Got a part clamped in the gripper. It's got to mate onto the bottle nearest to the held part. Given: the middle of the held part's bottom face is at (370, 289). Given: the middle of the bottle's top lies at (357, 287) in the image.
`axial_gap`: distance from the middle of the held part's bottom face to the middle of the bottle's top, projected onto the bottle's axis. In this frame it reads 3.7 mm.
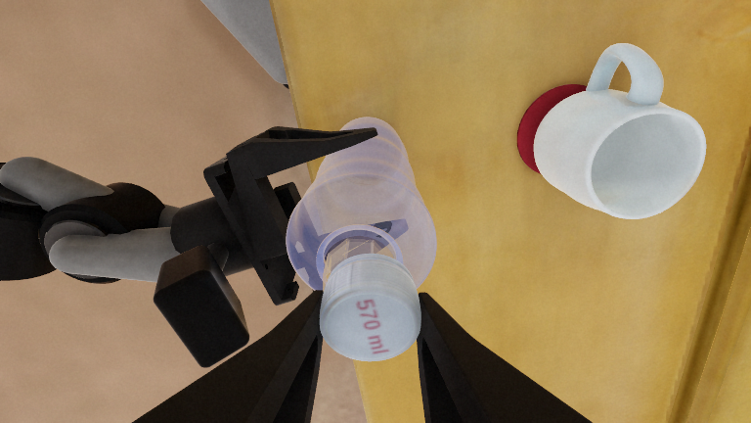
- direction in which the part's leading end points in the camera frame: [-0.01, -0.45, 0.90]
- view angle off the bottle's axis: 36°
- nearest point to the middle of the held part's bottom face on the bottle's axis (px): (356, 294)
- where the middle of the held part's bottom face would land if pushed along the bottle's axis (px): (370, 283)

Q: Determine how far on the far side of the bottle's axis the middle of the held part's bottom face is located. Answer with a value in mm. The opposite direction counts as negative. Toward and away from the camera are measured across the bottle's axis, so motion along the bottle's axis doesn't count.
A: -2.3

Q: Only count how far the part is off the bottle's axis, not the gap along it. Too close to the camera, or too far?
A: Too close.

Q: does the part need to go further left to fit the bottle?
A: yes

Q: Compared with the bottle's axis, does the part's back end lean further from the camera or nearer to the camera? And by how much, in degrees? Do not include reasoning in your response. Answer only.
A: 4° further
